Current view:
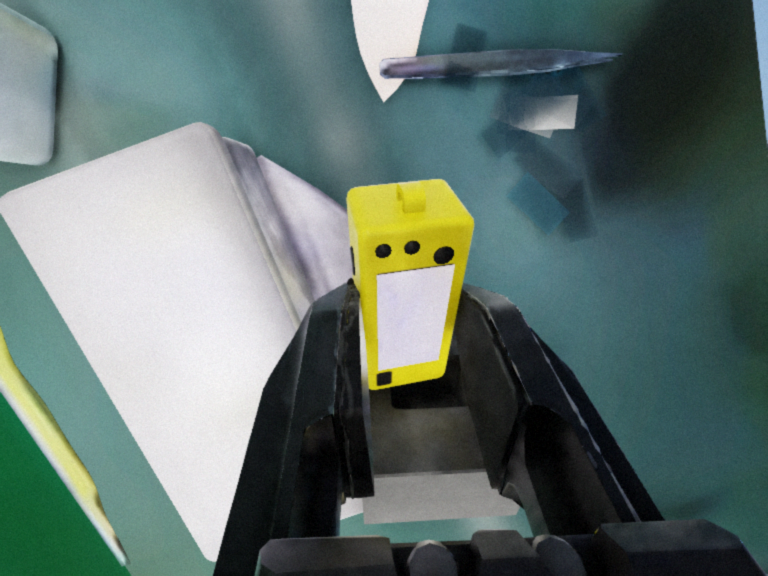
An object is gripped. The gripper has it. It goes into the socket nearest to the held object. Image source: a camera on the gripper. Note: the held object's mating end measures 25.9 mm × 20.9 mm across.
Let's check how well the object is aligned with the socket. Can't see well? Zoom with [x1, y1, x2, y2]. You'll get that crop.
[180, 30, 590, 440]
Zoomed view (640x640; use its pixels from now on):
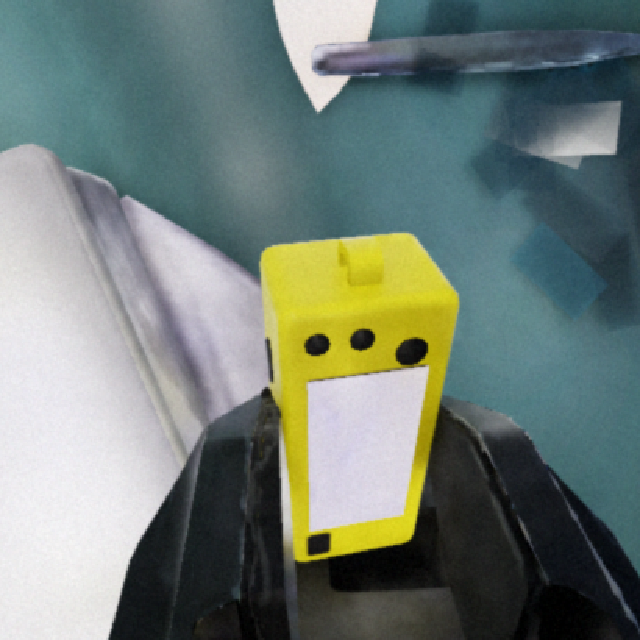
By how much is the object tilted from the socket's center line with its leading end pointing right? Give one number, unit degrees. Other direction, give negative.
-1
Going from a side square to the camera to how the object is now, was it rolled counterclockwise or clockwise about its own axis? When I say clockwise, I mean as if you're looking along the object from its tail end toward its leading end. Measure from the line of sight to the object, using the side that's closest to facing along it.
counterclockwise
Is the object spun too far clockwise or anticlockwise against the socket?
anticlockwise
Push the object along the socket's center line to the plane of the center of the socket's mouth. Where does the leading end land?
(341, 541)
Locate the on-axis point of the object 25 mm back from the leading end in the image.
(346, 436)
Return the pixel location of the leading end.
(342, 516)
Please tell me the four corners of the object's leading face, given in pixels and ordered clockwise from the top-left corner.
(278, 490), (384, 472), (412, 544), (293, 566)
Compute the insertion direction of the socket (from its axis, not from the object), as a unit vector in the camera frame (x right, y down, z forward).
[0.00, 0.81, 0.59]
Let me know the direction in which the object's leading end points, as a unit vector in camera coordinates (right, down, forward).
[0.00, 0.73, 0.68]
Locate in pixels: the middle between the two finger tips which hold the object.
(348, 403)
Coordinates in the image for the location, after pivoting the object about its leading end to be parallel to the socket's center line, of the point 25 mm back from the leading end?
(346, 426)
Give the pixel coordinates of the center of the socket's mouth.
(390, 545)
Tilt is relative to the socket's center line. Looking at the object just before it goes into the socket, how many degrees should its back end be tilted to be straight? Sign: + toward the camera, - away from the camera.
-7°
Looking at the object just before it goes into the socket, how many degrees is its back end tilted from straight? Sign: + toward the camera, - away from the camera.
+7°
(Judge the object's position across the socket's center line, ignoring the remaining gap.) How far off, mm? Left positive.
11.0 mm
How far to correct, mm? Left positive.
-11.0 mm
